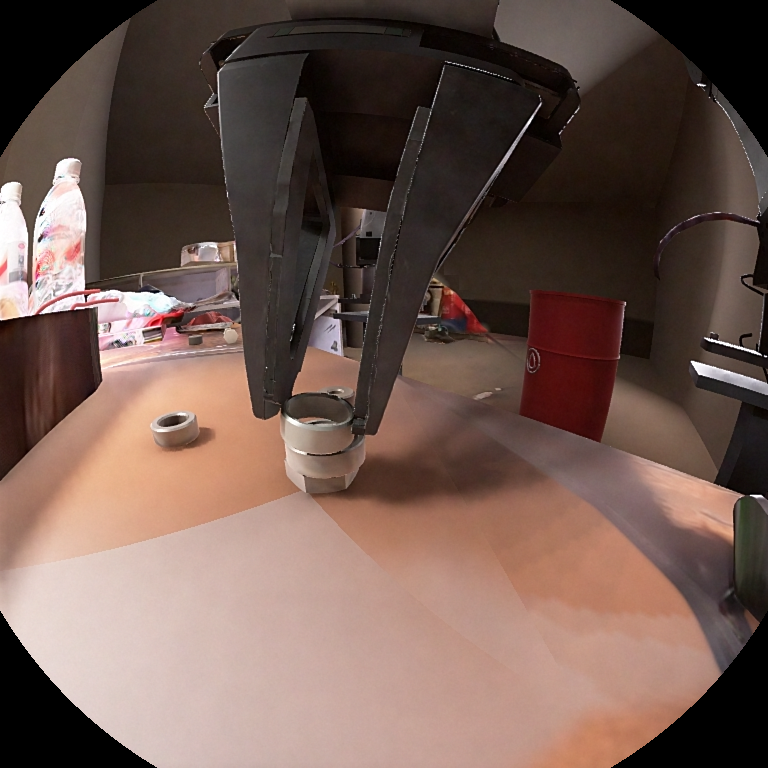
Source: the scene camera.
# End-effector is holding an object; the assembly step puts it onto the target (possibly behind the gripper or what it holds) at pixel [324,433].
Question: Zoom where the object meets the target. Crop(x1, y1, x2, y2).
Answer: crop(190, 360, 380, 550)
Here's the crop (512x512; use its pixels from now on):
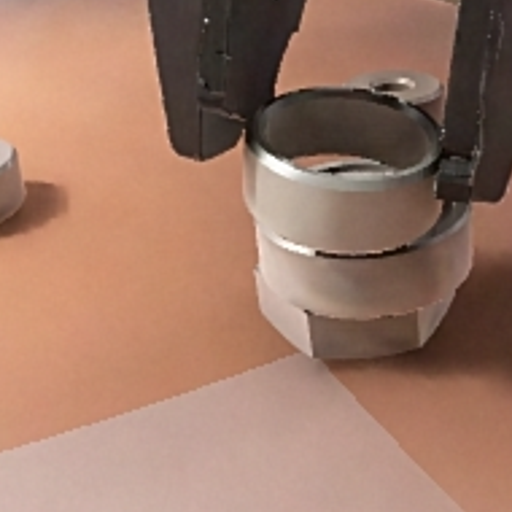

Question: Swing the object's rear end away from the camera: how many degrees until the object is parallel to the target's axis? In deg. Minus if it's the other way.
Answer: 8

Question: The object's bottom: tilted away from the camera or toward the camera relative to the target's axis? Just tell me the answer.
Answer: away

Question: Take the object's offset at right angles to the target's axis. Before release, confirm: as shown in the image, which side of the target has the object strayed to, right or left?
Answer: Left

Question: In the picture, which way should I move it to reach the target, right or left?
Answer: right

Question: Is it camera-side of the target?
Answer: Yes.

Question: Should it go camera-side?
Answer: No.

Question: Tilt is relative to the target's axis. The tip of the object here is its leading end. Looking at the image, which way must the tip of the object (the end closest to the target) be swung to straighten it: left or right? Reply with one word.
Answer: right

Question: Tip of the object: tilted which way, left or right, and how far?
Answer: 8° to the left

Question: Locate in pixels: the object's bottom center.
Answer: (342, 198)

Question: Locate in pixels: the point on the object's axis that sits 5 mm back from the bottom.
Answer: (346, 149)

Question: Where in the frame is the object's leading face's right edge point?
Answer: (440, 202)

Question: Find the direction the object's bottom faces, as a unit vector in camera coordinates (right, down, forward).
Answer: [-0.17, 0.91, 0.38]

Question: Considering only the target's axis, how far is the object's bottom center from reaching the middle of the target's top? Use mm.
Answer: 3.8 mm

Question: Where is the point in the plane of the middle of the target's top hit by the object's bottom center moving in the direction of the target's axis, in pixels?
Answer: (346, 236)

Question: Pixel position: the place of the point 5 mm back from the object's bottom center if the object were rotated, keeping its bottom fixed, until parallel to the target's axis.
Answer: (337, 146)
